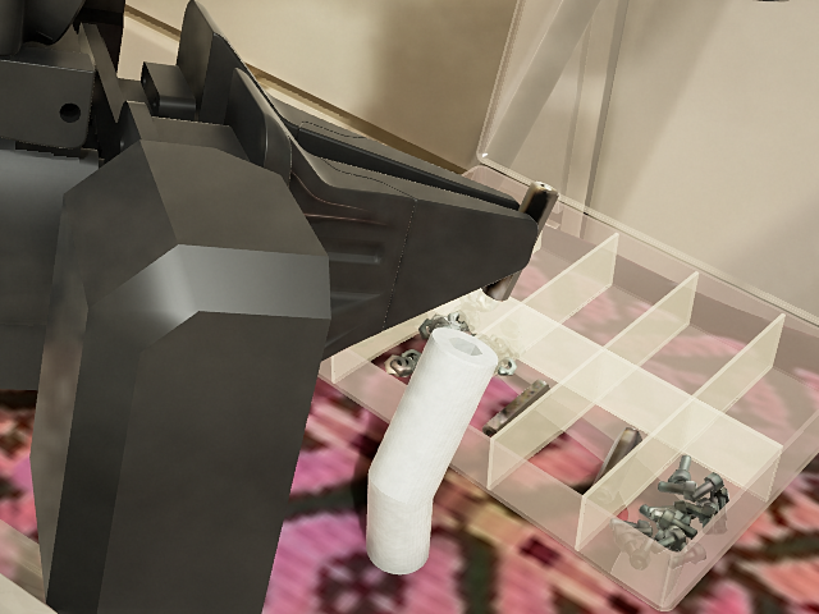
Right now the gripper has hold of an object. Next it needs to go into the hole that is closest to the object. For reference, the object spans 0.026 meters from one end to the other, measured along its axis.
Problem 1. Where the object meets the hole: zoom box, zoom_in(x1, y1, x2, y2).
zoom_in(400, 180, 630, 410)
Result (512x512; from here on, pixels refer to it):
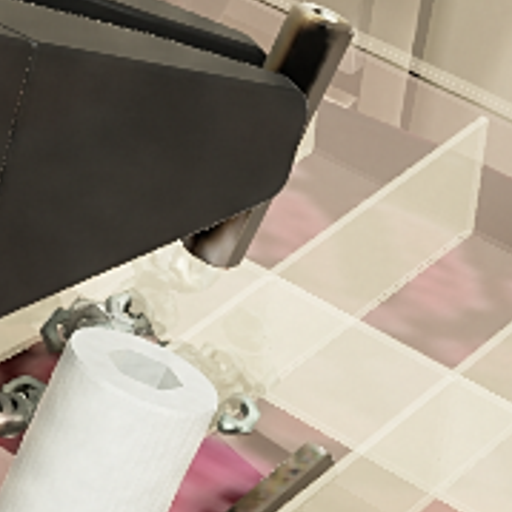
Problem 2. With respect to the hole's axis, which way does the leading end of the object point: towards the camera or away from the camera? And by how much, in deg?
0°
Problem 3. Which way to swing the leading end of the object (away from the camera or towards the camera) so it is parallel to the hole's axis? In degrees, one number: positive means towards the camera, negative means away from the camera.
0
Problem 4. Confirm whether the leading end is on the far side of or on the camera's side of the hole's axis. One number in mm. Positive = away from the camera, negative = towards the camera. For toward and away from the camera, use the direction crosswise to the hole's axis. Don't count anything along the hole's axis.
3.3
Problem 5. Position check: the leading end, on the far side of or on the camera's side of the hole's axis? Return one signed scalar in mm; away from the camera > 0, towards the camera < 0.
3.3
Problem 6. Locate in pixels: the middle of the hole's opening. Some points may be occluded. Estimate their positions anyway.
[144, 369]
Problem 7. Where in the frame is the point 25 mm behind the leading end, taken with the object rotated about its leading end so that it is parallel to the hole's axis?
[316, 23]
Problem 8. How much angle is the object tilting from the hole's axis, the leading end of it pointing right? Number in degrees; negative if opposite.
-1
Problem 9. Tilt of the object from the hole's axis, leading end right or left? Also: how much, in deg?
left, 1°
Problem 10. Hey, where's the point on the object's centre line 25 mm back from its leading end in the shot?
[320, 25]
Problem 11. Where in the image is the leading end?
[207, 255]
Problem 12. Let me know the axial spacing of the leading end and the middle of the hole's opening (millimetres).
12.1 mm
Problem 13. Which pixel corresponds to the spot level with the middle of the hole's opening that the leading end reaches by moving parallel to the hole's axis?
[157, 361]
